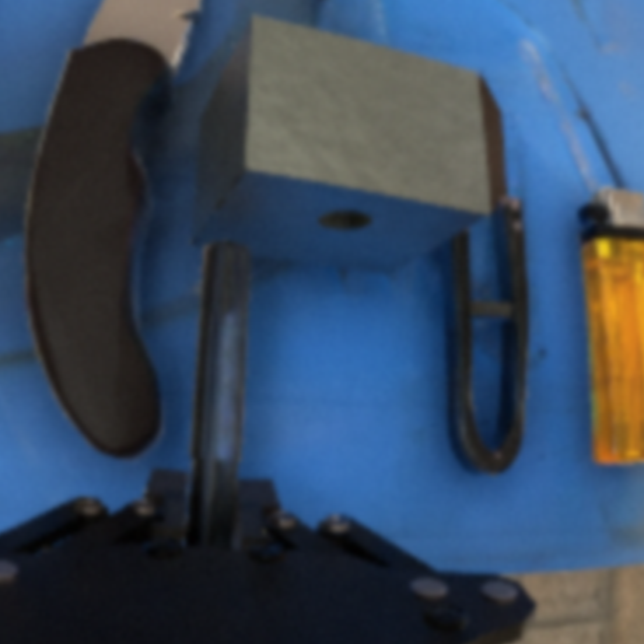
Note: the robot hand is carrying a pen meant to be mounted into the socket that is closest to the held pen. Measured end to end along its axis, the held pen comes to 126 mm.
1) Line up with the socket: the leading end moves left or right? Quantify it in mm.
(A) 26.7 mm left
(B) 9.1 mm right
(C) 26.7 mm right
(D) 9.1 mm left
C
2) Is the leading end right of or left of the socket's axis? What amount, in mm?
left, 26.7 mm
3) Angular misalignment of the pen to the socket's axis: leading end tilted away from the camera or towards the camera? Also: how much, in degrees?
0 deg
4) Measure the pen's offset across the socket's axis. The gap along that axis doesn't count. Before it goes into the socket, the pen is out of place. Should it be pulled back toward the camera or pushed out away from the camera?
Pulled back
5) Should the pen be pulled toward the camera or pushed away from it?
pulled
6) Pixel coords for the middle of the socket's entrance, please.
[344, 220]
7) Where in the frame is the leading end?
[227, 245]
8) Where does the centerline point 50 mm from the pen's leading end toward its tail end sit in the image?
[212, 464]
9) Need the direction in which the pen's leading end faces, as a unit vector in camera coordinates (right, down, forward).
[0.08, -0.96, 0.28]
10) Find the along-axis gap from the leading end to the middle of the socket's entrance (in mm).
5.5 mm
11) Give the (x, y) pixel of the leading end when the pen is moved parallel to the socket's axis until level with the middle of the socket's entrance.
[229, 223]
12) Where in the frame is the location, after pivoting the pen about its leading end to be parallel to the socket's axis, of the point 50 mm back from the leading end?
[213, 464]
